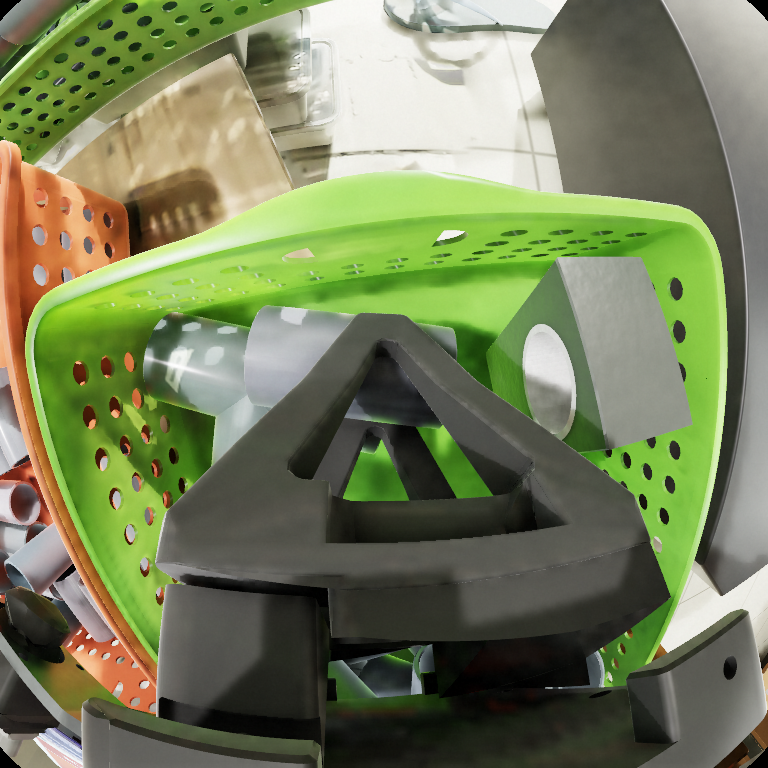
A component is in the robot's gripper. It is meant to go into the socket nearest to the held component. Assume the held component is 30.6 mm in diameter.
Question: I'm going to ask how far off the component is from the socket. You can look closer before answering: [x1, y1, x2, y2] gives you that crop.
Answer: [260, 100, 700, 540]
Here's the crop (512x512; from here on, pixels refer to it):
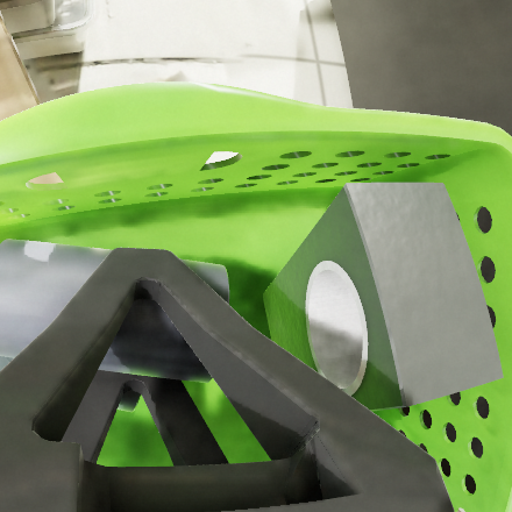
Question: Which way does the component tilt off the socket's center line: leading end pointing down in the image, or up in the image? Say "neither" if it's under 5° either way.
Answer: Down
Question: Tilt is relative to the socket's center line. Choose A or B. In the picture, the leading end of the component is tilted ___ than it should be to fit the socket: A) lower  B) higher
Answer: A
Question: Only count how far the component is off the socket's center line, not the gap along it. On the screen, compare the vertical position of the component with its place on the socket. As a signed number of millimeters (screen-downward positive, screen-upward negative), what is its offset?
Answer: -6.0 mm
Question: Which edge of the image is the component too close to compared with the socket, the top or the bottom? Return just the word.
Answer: top
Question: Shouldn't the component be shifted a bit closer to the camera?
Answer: Yes
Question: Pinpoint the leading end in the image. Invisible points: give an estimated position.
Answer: [214, 324]
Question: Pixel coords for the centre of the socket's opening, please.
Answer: [332, 329]
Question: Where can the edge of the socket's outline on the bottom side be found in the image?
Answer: [339, 388]
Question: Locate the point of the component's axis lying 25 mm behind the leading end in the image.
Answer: [118, 311]
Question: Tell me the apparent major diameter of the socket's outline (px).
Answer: 120
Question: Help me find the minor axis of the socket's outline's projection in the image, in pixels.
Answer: 51
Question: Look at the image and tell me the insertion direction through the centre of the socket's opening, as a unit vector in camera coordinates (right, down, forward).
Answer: [0.99, -0.14, 0.01]
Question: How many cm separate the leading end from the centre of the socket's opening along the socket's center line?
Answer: 3.09 cm
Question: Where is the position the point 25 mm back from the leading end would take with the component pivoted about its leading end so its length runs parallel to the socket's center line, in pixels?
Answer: [118, 337]
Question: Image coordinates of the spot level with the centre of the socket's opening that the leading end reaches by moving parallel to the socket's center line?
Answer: [322, 308]
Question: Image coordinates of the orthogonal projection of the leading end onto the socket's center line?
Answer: [221, 347]
